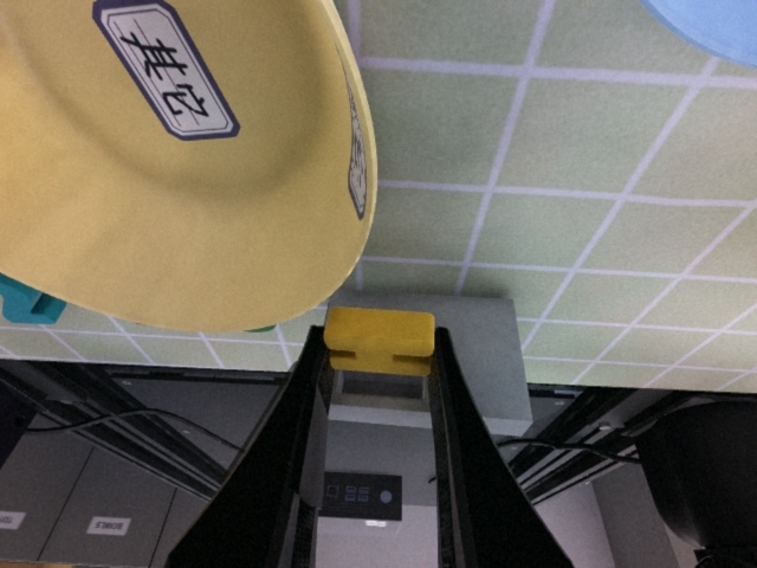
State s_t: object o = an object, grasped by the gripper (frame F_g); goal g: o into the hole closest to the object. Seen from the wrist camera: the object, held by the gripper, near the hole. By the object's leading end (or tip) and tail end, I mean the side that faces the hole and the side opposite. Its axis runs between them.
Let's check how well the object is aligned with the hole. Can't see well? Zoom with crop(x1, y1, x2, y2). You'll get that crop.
crop(330, 310, 490, 470)
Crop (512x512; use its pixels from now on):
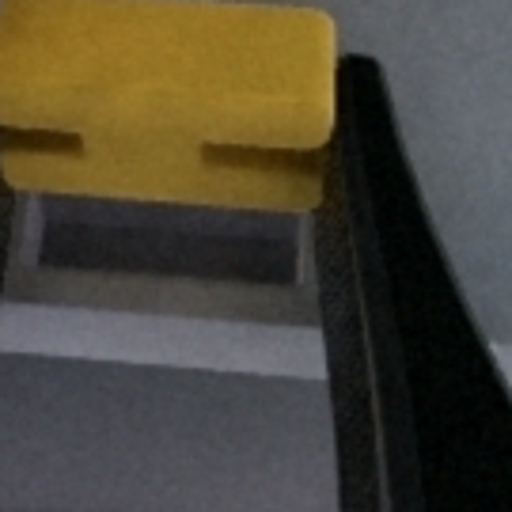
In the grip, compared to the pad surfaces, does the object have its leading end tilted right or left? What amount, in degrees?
1° right
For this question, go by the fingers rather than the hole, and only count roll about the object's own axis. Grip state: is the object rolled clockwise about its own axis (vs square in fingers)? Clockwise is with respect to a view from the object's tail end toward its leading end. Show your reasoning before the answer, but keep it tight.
Across its leading end, its midline runs from (14, 146) to (316, 170)
Square in the fingers, that would run from (13, 156) to (316, 159)
So it's rolled about 4° clockwise
So: yes
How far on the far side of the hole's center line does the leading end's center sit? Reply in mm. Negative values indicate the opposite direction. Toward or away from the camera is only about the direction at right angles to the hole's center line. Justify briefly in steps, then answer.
Leading end at (164, 158), hole at (163, 229)
Gap along the axis ≈ 22.3 mm
Pushed straight in, it lands at (168, 243)
Its miss has a component of 14.0 px towards the camera
Scale that way ≈ 7.59 px/mm
Offset = 14.0 / 7.59 = 1.8 mm
So: -1.8
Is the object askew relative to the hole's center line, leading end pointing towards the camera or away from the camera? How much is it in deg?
1° towards
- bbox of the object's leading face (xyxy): [5, 103, 318, 217]
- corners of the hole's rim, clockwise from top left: (33, 175), (305, 196), (303, 287), (17, 264)
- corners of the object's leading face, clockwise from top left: (23, 103), (318, 125), (315, 217), (5, 191)
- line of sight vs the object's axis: 29°
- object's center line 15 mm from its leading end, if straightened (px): (160, 86)
